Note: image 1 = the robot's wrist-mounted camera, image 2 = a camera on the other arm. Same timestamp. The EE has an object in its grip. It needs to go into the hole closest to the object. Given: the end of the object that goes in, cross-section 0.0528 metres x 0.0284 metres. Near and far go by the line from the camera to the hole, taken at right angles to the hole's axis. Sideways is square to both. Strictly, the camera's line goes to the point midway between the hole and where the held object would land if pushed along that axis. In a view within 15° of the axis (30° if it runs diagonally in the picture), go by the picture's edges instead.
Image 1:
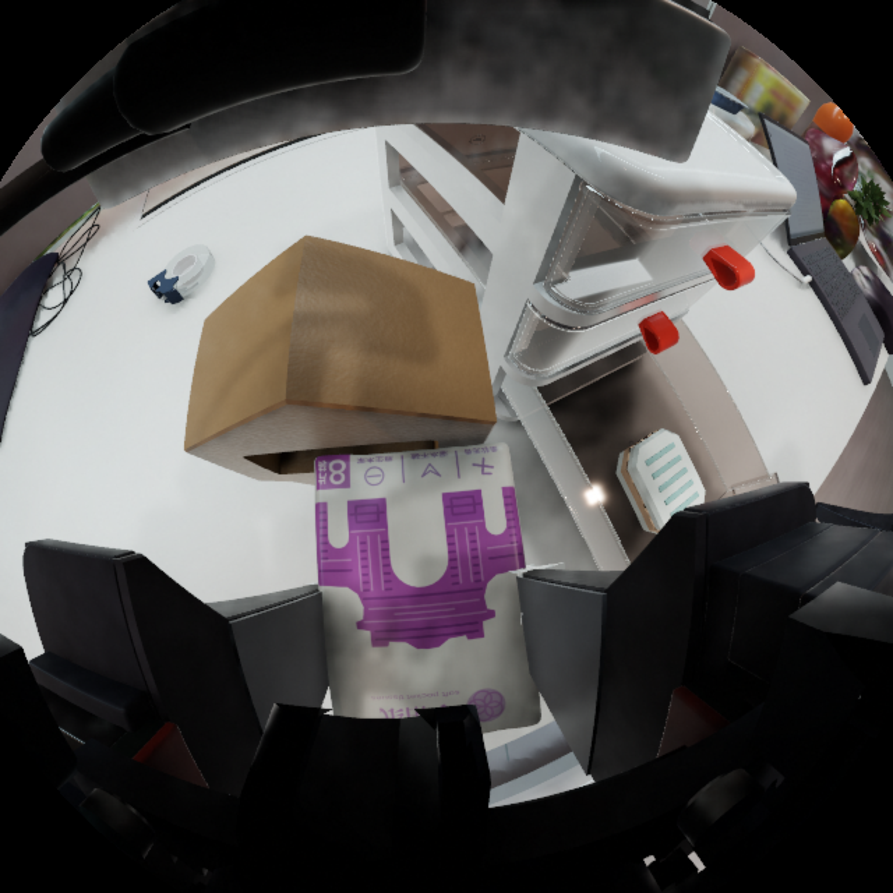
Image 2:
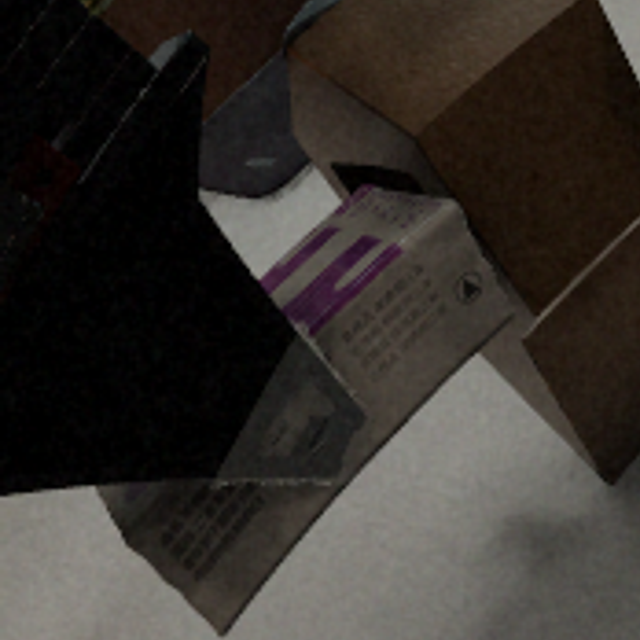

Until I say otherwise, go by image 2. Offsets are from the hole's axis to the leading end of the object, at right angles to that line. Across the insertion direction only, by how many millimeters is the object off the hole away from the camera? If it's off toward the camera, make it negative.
-17.0 mm
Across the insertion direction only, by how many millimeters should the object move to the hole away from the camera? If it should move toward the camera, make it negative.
+17.0 mm
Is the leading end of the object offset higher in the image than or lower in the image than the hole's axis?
Lower
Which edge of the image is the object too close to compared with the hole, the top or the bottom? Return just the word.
bottom
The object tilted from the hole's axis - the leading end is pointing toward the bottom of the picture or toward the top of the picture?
Down
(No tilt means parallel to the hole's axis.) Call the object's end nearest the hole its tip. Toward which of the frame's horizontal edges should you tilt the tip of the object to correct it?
Toward the top edge
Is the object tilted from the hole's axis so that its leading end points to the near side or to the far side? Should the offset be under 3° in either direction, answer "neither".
neither
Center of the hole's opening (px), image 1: [344, 459]
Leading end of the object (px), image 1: [412, 462]
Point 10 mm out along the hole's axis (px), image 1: [346, 494]
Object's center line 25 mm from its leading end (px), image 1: [419, 548]
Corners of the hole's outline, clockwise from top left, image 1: [237, 455], [439, 438], [436, 462], [279, 475]
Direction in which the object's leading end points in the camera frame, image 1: [-0.10, -0.94, 0.33]
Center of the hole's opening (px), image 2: [400, 216]
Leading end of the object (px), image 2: [437, 241]
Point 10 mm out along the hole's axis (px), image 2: [364, 253]
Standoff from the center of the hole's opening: 1.5 mm
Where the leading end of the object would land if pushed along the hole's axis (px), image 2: [443, 235]
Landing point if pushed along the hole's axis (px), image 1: [412, 457]
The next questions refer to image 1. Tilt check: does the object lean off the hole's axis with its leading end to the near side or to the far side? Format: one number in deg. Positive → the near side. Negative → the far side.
-6
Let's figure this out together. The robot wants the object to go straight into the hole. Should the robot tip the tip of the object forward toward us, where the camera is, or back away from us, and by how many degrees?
Forward toward us, 6 degrees.
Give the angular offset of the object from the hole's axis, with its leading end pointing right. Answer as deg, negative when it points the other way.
1
